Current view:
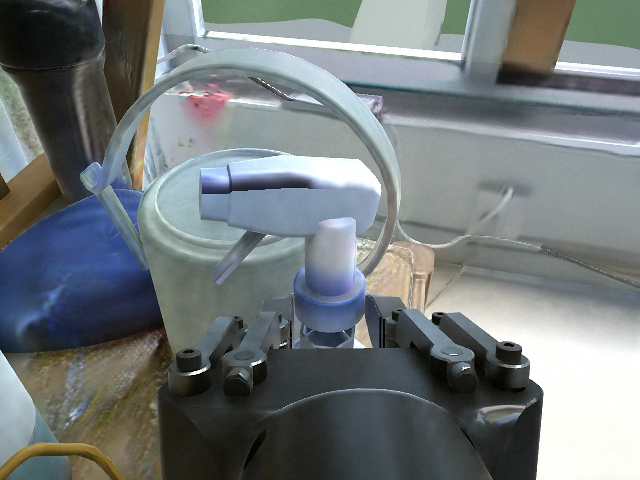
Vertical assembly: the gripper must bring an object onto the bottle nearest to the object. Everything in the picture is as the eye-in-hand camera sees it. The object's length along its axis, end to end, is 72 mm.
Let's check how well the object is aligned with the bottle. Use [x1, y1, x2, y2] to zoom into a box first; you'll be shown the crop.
[130, 90, 460, 420]
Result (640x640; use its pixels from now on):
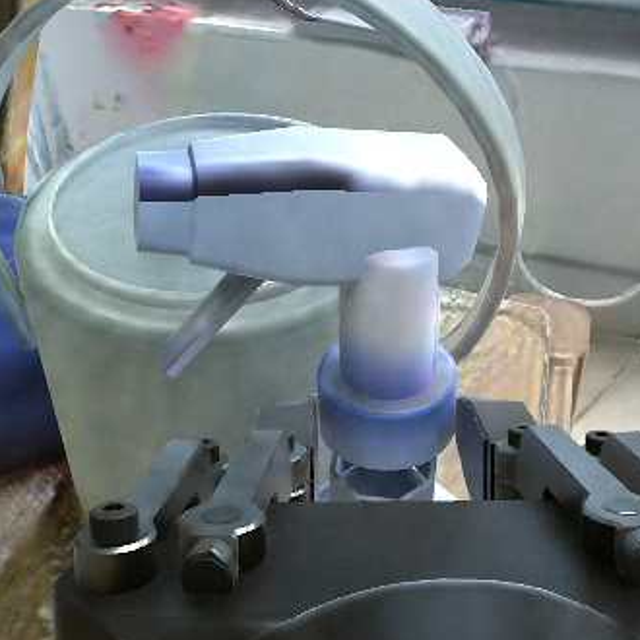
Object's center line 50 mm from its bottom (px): (390, 241)
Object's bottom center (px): (386, 421)
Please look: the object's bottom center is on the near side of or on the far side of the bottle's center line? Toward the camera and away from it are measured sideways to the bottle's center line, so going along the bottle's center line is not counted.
Far side
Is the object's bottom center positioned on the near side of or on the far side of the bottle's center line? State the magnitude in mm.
Far side, 3.5 mm
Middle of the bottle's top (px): (384, 460)
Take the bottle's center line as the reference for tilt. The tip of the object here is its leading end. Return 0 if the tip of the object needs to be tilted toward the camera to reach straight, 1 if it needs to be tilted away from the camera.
1
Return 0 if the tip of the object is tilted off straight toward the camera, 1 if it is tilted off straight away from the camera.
0
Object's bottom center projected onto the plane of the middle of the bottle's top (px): (385, 449)
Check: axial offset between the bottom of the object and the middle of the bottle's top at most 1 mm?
No
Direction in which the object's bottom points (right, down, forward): [-0.01, 0.82, 0.57]
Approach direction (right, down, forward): [-0.01, 0.77, 0.64]
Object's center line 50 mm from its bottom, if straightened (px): (391, 253)
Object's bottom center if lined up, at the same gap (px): (385, 432)
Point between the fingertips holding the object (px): (384, 403)
